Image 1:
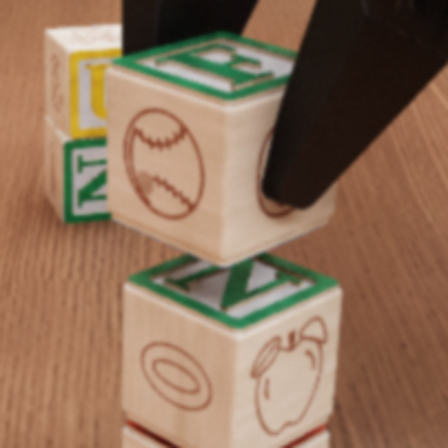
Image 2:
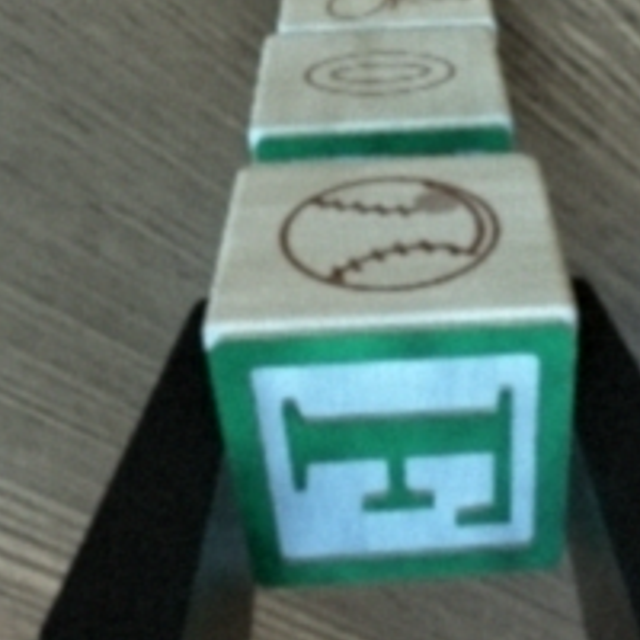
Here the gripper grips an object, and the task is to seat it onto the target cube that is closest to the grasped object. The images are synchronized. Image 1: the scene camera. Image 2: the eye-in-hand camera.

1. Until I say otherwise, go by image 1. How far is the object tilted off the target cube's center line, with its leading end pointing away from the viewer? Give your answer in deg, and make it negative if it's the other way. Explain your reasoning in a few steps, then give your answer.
Leading end at (220, 220)
20 mm back along its center line: (223, 115)
If it were straight, that would be at (224, 114)
The difference has a component of 1.0 px toward the viewer
At about 1.72 px/mm, that's 1.0 / 1.72 = 0.6 mm
Its back end leans asin(0.6 / 20) = 2° that way, so its leading end points away from the viewer
Final answer: 2
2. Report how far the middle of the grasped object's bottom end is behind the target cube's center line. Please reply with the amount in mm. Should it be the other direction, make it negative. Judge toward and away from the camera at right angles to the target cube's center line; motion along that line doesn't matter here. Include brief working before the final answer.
Image 1: leading end at (220, 220), target cube at (233, 279)
Image 2: leading end at (397, 277), target cube at (391, 241)
Let g be the gap along the axis, d the offset away from image 1's camera, and s the offset to the right in image 1
s ≈ -2.8 mm
In image 1 it looks 10.6 mm out along the axis: 0.91 g + 0.41 d = 10.6
In image 2 it looks 0.5 mm across the axis (right is positive): 0.68 d - 0.73 s = 0.5
Solving: g = 12.7 mm, d = -2.3 mm
Final answer: -2.3
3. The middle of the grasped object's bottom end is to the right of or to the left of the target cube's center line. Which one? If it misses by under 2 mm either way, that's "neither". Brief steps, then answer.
Leading end at (220, 220), target cube at (233, 279)
Gap along the axis ≈ 12.7 mm
Pushed straight on, it lands at (217, 284)
Its miss has a component of 15.3 px to the left
Scale that way ≈ 5.4 px/mm
Offset = 15.3 / 5.4 = 2.8 mm
Final answer: Left
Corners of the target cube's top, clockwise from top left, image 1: (123, 277), (228, 237), (342, 281), (238, 329)
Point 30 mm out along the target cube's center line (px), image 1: (240, 126)
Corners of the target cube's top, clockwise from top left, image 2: (250, 138), (512, 125), (512, 329), (284, 345)
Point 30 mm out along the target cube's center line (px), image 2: (400, 409)
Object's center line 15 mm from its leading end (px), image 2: (400, 363)
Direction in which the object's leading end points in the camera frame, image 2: [-0.10, -0.60, 0.79]
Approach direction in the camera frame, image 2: [-0.12, -0.62, 0.78]
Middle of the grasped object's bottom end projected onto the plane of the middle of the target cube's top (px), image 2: (394, 215)
